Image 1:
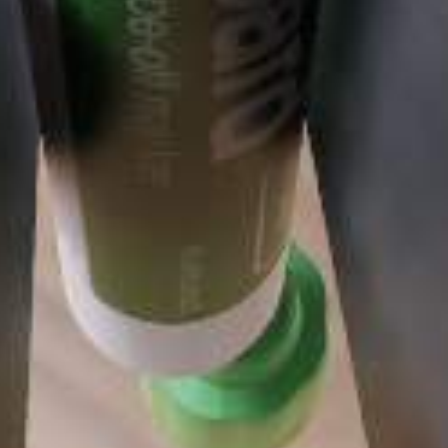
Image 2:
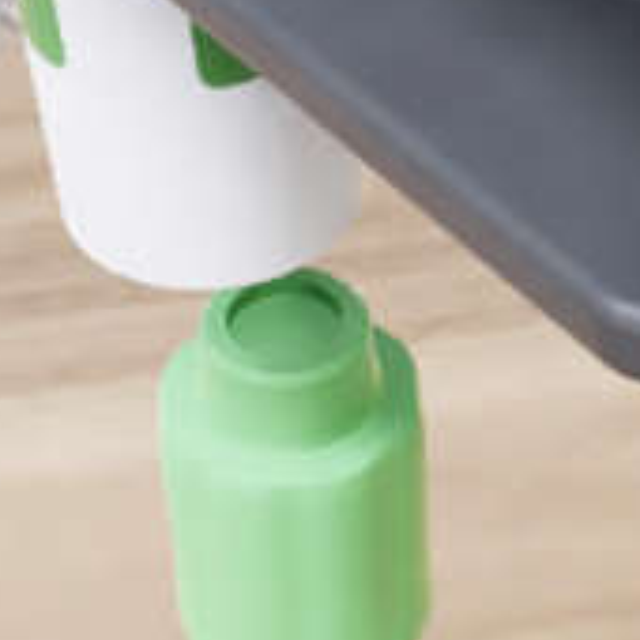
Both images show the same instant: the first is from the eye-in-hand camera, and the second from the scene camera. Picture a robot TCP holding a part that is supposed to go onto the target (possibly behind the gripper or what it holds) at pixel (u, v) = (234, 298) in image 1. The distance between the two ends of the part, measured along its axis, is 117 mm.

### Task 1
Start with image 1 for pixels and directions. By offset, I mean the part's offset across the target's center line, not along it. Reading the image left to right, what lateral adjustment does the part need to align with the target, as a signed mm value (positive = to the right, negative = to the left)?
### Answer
+4.7 mm
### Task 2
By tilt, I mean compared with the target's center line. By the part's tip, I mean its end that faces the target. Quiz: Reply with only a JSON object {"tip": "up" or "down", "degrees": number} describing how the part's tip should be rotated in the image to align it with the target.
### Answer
{"tip": "up", "degrees": 5}
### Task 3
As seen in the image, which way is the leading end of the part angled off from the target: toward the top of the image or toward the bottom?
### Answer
bottom
